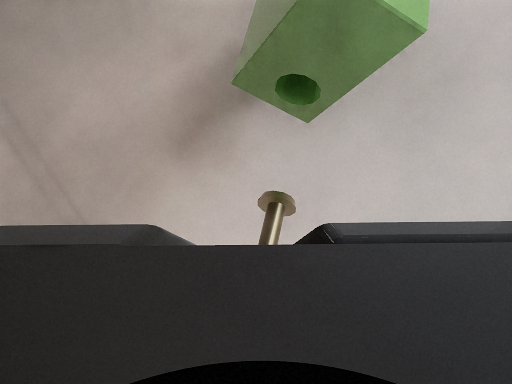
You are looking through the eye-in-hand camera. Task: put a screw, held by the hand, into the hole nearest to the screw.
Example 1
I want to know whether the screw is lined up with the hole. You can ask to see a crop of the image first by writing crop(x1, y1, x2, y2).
crop(160, 0, 420, 260)
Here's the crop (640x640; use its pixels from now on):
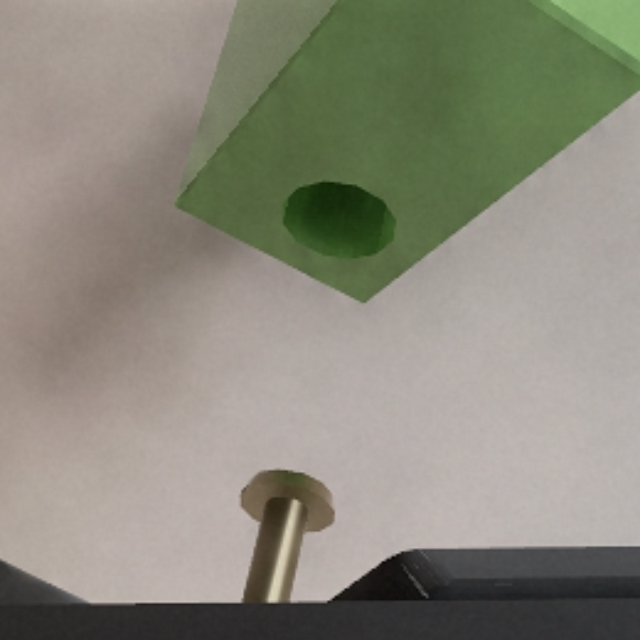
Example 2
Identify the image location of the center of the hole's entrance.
(338, 221)
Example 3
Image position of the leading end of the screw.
(292, 484)
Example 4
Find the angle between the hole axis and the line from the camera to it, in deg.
51 deg
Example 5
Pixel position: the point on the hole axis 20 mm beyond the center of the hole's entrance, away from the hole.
(305, 368)
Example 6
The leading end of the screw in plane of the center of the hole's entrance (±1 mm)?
No
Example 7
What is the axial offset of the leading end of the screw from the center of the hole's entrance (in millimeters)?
31 mm
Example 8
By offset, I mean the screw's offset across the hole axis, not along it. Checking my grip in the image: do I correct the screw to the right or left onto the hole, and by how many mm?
Left, 1 mm
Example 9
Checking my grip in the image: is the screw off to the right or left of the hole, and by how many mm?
Right, 1 mm
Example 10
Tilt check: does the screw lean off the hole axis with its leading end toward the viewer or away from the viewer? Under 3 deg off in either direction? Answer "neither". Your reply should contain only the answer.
Away
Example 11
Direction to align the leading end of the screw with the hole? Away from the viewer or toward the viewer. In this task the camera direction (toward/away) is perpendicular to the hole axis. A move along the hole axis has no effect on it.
Toward
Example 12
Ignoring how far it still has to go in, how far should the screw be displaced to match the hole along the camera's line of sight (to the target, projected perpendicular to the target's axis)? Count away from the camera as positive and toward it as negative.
-5 mm
